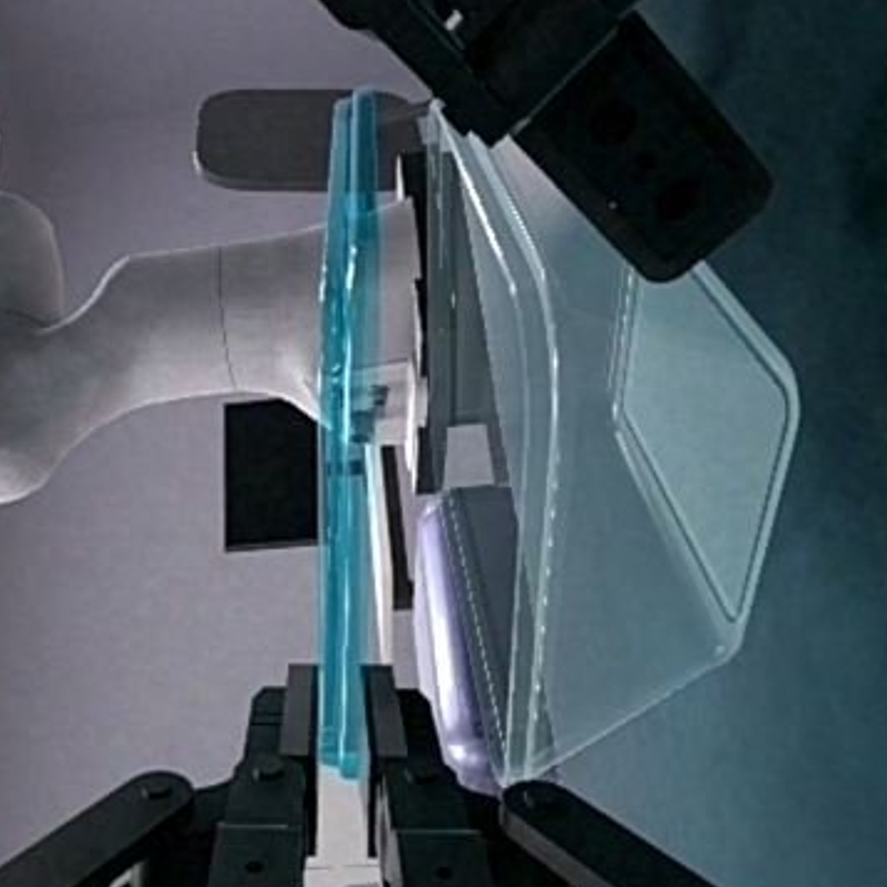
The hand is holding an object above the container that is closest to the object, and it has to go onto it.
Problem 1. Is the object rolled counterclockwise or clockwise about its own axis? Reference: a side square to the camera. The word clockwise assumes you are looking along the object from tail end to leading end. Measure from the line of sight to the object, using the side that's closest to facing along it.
Clockwise

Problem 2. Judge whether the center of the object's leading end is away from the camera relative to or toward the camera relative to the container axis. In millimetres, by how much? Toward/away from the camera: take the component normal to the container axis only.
Hard to tell from this view: probably between 1 mm toward and 19 mm away. A closer look or another angle would help.

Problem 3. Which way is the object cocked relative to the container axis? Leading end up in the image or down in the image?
Down
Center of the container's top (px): (462, 422)
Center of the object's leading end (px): (366, 422)
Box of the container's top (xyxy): [427, 80, 535, 826]
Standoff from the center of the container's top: 21 mm
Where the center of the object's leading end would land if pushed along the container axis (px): (460, 412)
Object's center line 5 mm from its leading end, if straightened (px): (344, 424)
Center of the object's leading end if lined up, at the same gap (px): (367, 431)
